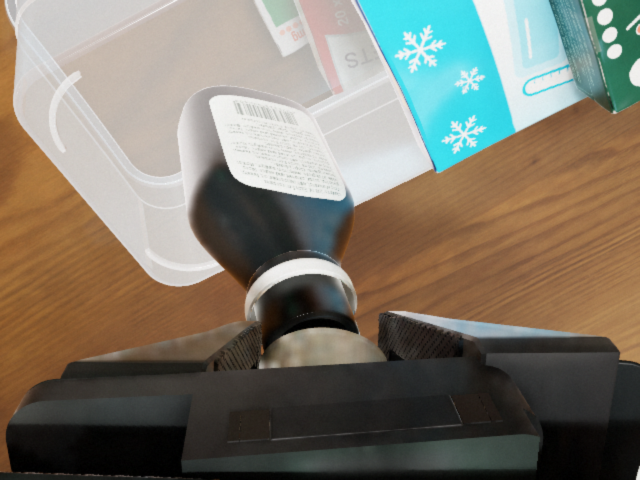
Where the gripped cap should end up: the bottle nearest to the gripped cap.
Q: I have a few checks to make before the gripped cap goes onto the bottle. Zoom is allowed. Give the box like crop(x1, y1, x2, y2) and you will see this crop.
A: crop(200, 250, 430, 480)
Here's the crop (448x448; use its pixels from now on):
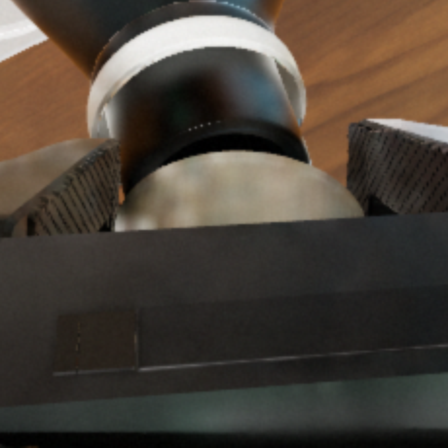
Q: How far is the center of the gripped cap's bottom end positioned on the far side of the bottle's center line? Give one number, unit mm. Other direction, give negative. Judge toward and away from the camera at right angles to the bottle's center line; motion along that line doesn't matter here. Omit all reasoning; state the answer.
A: -5
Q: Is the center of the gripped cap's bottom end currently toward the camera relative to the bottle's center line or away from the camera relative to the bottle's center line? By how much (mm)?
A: Toward, 5 mm
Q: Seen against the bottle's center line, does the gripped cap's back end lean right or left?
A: Left
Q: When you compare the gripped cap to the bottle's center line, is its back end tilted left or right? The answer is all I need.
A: Left
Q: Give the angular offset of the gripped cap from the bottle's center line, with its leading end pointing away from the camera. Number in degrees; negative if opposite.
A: 0
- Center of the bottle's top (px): (220, 188)
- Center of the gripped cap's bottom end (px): (241, 233)
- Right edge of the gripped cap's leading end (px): (366, 220)
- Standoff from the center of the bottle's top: 12 mm
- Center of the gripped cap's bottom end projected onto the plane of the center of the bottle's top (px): (219, 163)
